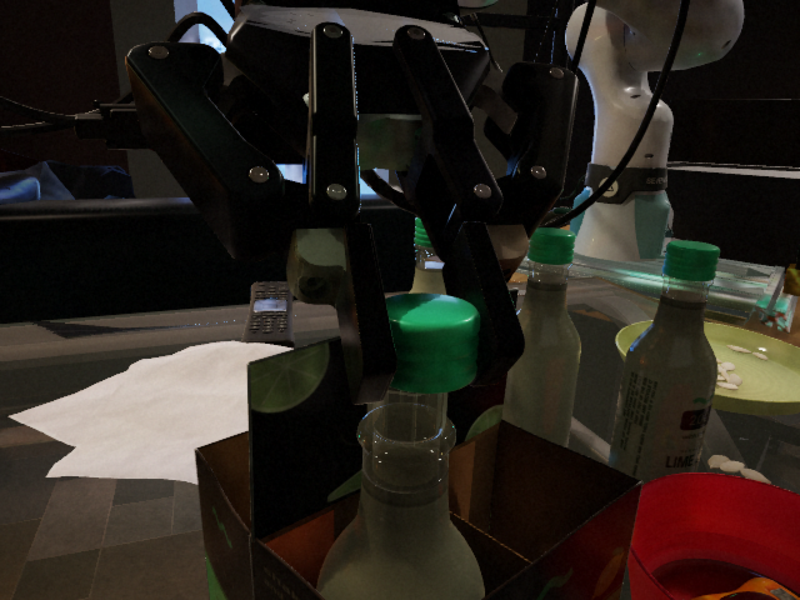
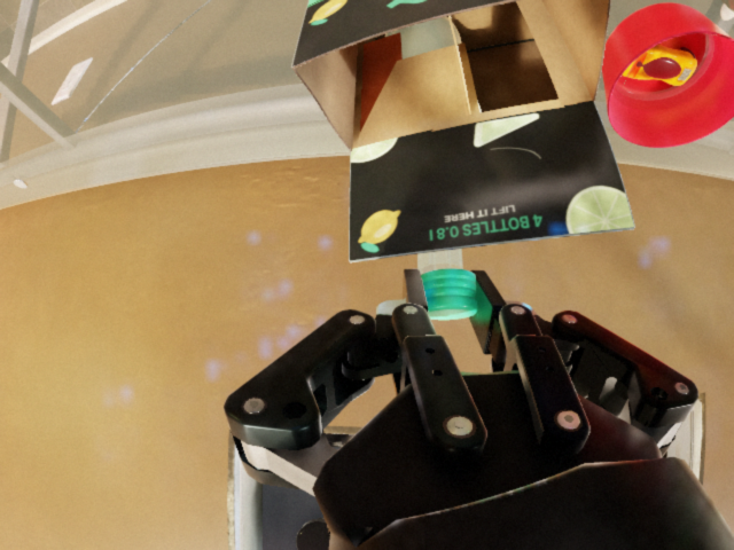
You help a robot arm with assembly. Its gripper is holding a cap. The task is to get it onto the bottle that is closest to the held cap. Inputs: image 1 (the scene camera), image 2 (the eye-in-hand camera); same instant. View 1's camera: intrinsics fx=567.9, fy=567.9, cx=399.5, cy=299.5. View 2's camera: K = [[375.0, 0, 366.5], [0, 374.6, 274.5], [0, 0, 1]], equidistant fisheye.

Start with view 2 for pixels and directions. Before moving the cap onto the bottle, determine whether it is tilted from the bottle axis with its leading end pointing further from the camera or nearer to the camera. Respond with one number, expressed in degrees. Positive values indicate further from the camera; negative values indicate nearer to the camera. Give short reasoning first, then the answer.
If it were straight, the cap would be seen about 73° from end-on
It's seen about 73° from end-on
Its back end leans 73 - 73 = 0°
Answer: 0
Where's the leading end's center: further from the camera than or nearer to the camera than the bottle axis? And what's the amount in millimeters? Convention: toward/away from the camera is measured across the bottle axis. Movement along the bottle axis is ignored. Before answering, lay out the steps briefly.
View 2: leading end at [446, 277], bottle at [440, 270]
View 1: leading end at [423, 371], bottle at [408, 377]
Let g be the gap along the axis, d the offset away from view 2's camera, and s the offset to the right in view 2
s ≈ 2.5 mm
In view 2 it looks 3.2 mm out along the axis: 0.95 g + 0.31 d = 3.2
In view 1 it looks 1.6 mm out along the axis: 0.9 g - 0.38 d + 0.21 s = 1.6
Solving: g = 2.4 mm, d = 2.9 mm
Answer: 2.9 mm further
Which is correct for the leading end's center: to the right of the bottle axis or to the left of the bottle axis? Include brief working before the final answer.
Leading end at [446, 277], bottle at [440, 270]
Gap along the axis ≈ 2.4 mm
Pushed straight on, it lands at [446, 271]
Its miss has a component of 5.7 px to the right
Scale that way ≈ 2.27 px/mm
Offset = 5.7 / 2.27 = 2.5 mm
Answer: right
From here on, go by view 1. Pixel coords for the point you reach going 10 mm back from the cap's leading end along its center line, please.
[425, 333]
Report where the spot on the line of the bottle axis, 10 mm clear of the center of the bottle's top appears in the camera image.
[410, 340]
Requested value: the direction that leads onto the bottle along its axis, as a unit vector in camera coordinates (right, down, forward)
[-0.03, 0.95, 0.31]
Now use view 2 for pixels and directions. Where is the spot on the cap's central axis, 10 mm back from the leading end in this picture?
[447, 299]
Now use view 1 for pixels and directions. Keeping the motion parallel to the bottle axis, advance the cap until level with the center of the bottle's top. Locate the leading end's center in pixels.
[423, 380]
